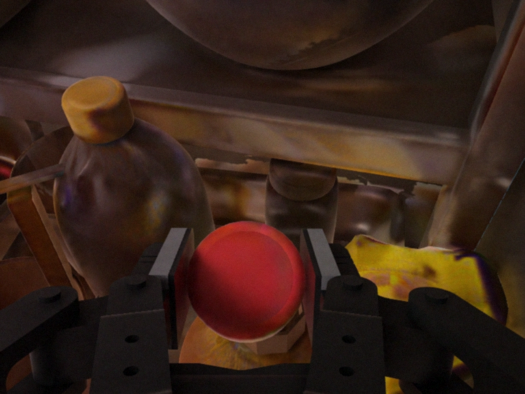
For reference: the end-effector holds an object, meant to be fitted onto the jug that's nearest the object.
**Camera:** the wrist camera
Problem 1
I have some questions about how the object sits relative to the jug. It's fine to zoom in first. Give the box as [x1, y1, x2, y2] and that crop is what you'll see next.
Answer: [130, 114, 410, 394]
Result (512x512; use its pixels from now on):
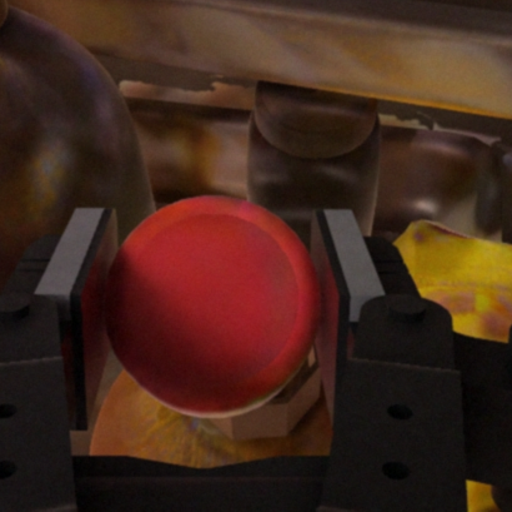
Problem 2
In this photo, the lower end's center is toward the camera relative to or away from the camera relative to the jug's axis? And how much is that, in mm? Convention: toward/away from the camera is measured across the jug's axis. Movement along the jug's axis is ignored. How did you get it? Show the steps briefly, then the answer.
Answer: Lower end at (213, 317), jug at (253, 343)
Gap along the axis ≈ 25.6 mm
Pushed straight on, it lands at (220, 379)
Its miss has a component of 33.8 px toward the camera
Scale that way ≈ 4.36 px/mm
Offset = 33.8 / 4.36 = 7.8 mm
So: toward, 7.8 mm
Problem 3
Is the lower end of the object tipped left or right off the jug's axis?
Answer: left
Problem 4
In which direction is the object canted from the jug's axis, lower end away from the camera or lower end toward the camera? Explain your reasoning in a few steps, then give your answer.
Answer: Lower end at (213, 317)
20 mm back along its center line: (213, 299)
If it were straight, that would be at (206, 257)
The difference has a component of 38.1 px toward the camera
At about 5.17 px/mm, that's 38.1 / 5.17 = 7.4 mm
Its back end leans asin(7.4 / 20) = 22° that way, so its lower end points away from the camera
So: away
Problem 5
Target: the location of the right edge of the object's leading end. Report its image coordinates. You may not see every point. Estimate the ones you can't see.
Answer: (309, 309)
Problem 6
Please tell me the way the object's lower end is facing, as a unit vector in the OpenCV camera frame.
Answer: [-0.03, 0.33, 0.94]
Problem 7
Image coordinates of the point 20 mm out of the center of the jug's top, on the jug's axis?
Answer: (251, 293)
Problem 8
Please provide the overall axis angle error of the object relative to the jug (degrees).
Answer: 22°
